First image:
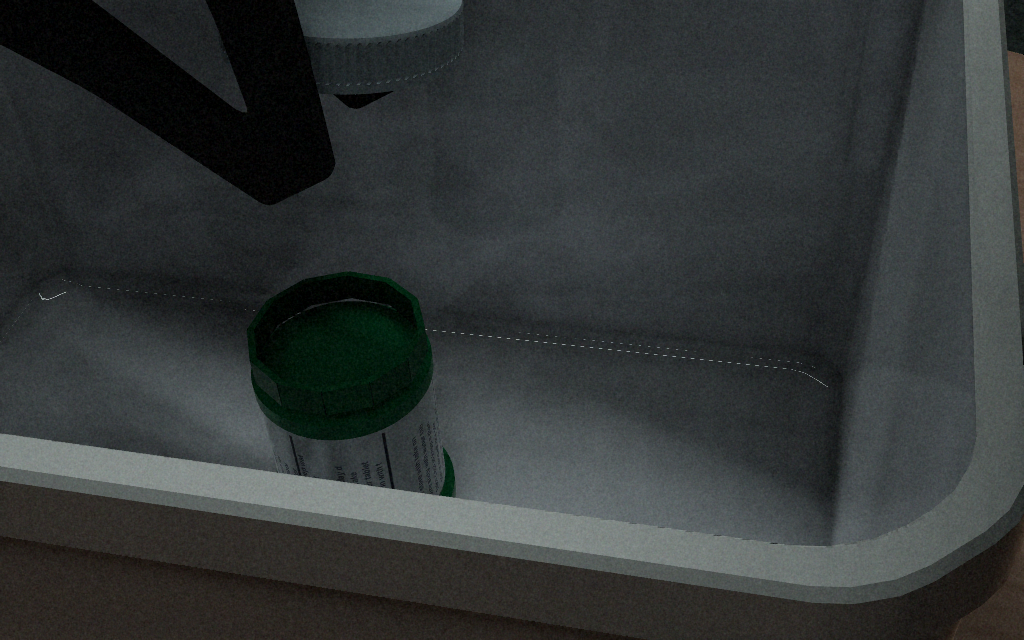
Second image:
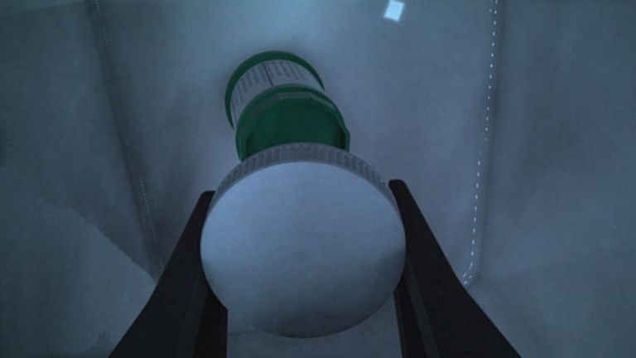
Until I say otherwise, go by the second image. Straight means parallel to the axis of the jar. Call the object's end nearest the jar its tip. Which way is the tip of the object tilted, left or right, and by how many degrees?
Right, 9 degrees
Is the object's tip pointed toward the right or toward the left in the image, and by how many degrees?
Toward the right, 9°
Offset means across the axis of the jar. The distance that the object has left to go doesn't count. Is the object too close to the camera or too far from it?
Too close
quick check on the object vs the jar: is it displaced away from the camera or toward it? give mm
toward the camera, 9.4 mm
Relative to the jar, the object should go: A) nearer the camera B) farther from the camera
B
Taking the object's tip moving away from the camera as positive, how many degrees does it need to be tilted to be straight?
-7°
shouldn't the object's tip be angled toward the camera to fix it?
yes
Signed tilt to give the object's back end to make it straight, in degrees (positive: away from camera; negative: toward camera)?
+7°
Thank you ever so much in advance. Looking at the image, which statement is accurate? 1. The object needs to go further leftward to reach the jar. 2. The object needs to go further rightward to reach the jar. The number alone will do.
2
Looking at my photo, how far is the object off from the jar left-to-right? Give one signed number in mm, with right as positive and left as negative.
-5.8 mm
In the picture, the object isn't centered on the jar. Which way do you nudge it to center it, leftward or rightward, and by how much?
Rightward, 5.8 mm
